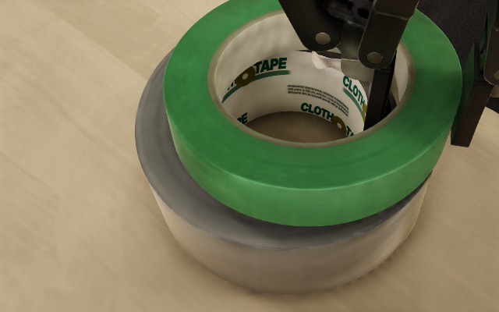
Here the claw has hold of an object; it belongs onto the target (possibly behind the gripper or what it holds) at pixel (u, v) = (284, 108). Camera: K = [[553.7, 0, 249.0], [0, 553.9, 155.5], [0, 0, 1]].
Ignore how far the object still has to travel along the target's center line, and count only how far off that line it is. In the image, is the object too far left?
No
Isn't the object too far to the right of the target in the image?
Yes
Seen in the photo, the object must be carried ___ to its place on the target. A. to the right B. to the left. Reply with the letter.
B
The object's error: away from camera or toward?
Toward the camera.
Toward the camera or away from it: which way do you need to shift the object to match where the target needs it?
Away
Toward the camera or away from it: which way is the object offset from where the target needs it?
Toward
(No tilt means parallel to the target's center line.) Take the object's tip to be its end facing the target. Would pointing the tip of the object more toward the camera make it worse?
Yes
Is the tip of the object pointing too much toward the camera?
Yes
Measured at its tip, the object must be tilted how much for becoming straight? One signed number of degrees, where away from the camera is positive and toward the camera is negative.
+3°
